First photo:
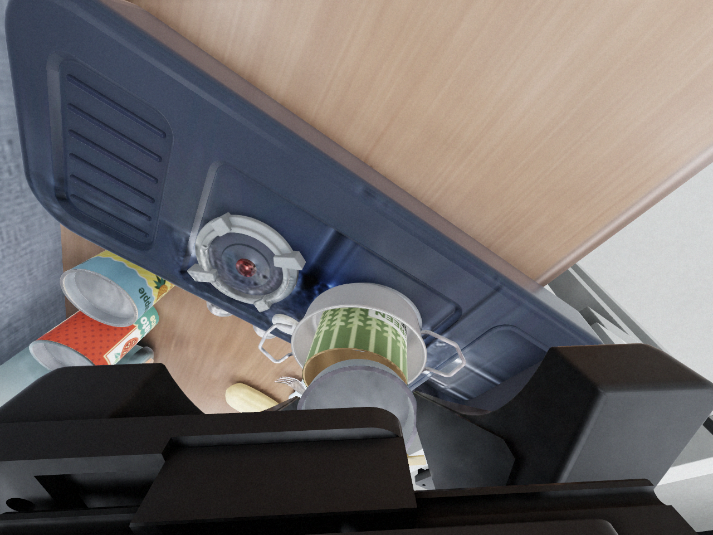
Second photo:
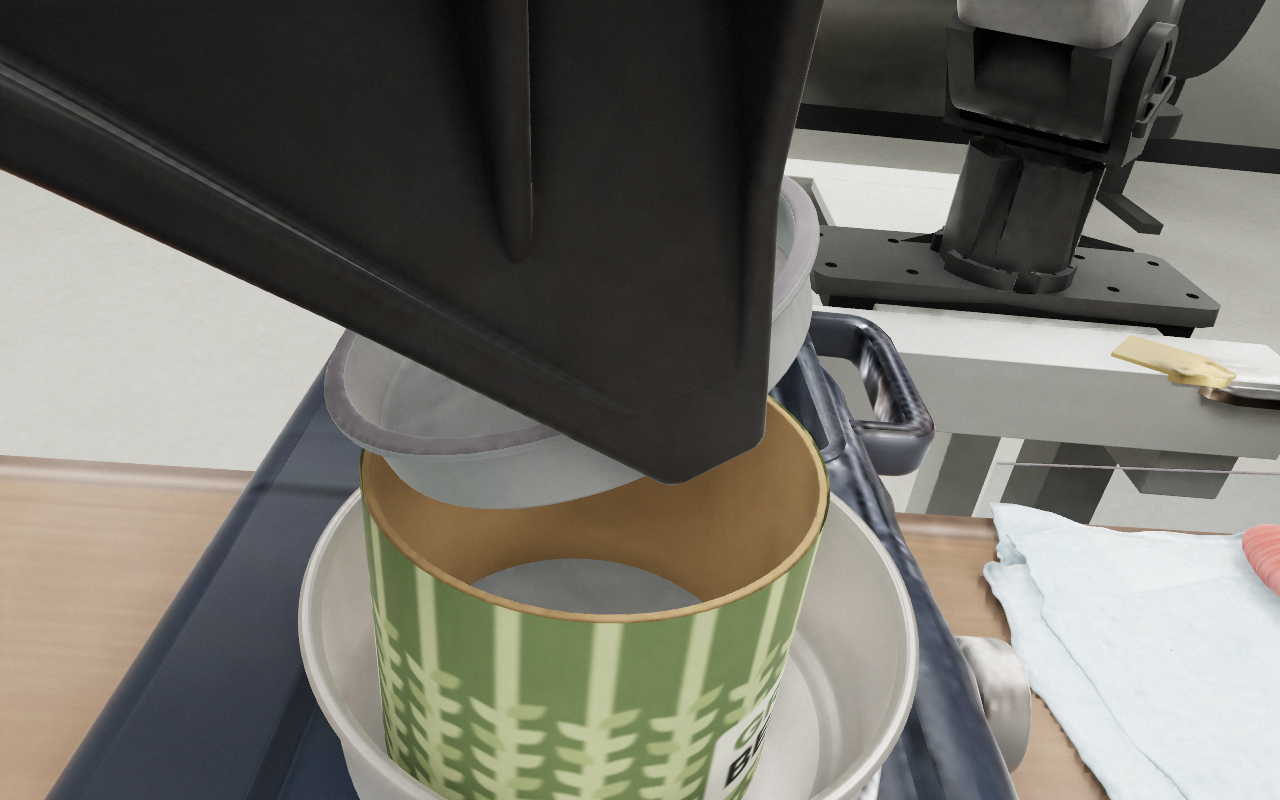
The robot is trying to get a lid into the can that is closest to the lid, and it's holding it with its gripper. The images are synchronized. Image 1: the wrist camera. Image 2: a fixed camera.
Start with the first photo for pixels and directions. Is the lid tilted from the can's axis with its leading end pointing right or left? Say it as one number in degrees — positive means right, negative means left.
-7
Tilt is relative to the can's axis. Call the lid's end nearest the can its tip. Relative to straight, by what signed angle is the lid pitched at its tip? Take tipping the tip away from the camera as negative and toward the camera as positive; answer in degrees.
-23°
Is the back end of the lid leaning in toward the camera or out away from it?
toward
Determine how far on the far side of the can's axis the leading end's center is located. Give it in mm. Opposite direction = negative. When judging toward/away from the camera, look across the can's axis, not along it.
-1
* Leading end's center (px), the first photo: [357, 406]
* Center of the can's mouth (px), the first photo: [353, 383]
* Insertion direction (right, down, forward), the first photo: [0.13, -0.55, 0.83]
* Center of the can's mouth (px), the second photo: [599, 451]
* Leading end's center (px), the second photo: [590, 348]
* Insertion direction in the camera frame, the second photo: [-0.09, 0.84, 0.53]
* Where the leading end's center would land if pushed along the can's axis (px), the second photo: [584, 437]
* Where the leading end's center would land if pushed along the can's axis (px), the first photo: [360, 383]
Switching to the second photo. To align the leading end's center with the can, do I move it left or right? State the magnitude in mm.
Right, 2 mm
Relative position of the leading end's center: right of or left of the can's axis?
Left
